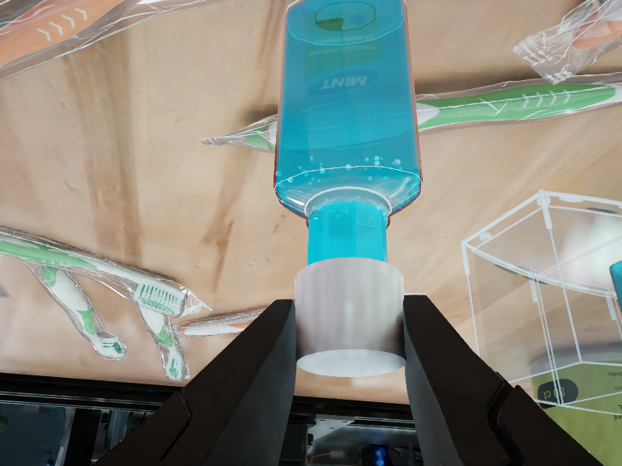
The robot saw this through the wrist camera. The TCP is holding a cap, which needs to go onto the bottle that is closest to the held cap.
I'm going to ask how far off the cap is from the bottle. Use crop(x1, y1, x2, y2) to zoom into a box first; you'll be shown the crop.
crop(230, 190, 440, 400)
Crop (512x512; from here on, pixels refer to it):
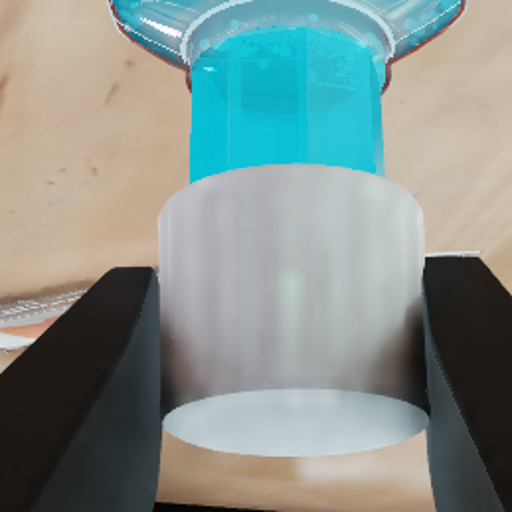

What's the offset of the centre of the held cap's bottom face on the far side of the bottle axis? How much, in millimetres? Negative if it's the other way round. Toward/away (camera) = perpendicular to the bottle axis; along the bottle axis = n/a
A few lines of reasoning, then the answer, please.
Leading end at [289, 218], bottle at [287, 205]
Gap along the axis ≈ 2.4 mm
Pushed straight on, it lands at [288, 194]
Its miss has a component of 11.7 px nearer to the camera
Scale that way ≈ 4.71 px/mm
Offset = 11.7 / 4.71 = 2.5 mm
=> -2.5

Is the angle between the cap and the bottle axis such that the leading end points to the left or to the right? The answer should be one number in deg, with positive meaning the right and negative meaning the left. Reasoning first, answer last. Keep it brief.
Leading end at [289, 218]
10 mm back along its center line: [292, 329]
If it were straight, that would be at [290, 328]
The difference has a component of 1.8 px to the right
At about 11.97 px/mm, that's 1.8 / 11.97 = 0.2 mm
Its tail end leans asin(0.2 / 10) = 1° that way, so its leading end points to the left
=> -1

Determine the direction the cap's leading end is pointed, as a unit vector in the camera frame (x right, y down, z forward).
[0.01, -0.88, 0.47]

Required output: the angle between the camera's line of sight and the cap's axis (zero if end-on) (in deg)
67°

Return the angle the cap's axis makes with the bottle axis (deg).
1°

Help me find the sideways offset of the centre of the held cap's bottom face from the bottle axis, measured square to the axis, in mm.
2.5 mm
